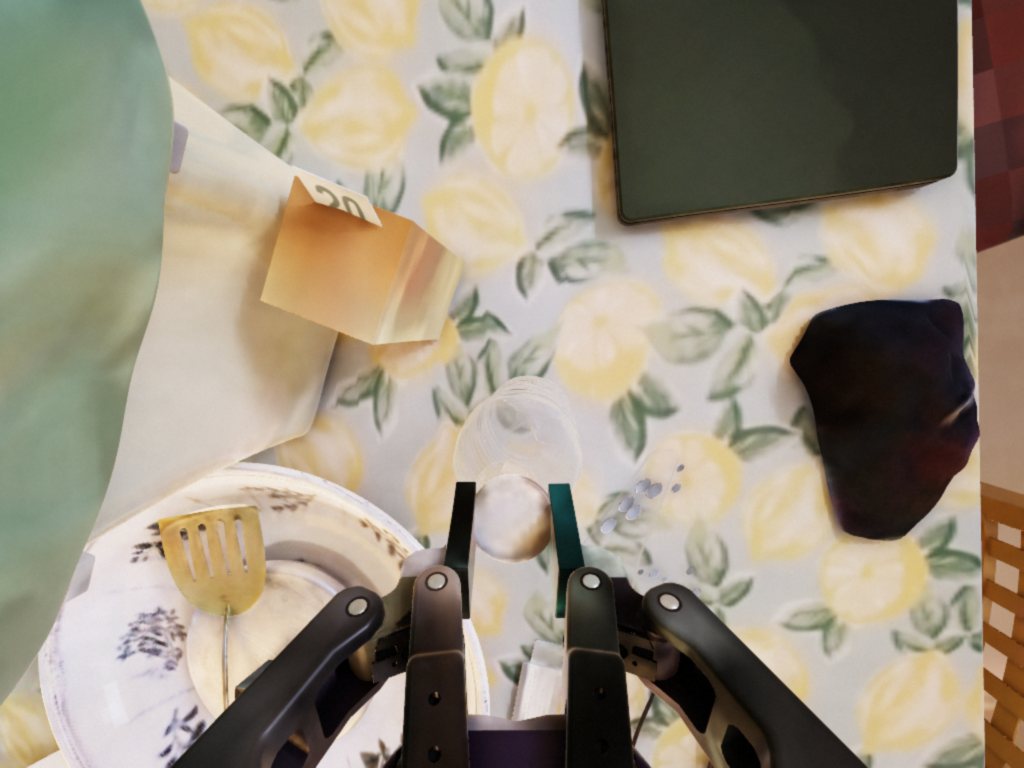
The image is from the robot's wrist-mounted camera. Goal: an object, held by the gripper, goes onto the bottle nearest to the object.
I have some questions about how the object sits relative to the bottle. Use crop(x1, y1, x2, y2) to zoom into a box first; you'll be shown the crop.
crop(440, 450, 580, 590)
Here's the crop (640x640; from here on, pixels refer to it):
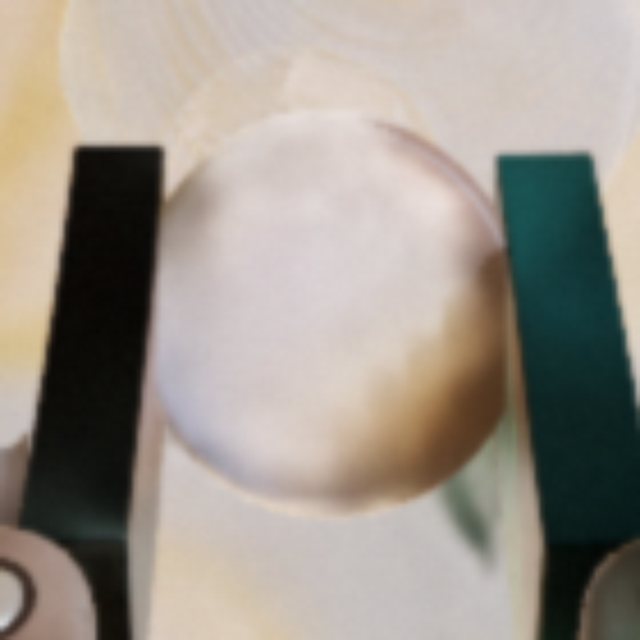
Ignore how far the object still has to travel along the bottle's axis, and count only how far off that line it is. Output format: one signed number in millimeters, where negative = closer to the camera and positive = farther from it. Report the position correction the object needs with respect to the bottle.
-1.9
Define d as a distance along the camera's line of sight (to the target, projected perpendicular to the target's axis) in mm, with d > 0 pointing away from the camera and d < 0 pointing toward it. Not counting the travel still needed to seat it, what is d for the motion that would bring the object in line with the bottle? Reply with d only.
-1.9
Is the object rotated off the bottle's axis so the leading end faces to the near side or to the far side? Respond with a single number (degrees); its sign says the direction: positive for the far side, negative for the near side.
16
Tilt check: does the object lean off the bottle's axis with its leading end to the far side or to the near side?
Far side
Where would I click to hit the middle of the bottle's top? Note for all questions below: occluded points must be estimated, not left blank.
(289, 229)
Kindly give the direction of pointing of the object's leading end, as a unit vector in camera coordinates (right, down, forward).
[-0.01, 0.15, 0.99]
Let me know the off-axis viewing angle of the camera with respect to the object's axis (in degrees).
7°
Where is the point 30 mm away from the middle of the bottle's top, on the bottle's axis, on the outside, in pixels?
(241, 391)
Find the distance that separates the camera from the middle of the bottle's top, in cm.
17.7 cm
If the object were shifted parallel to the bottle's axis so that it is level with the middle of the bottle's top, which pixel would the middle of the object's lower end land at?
(335, 265)
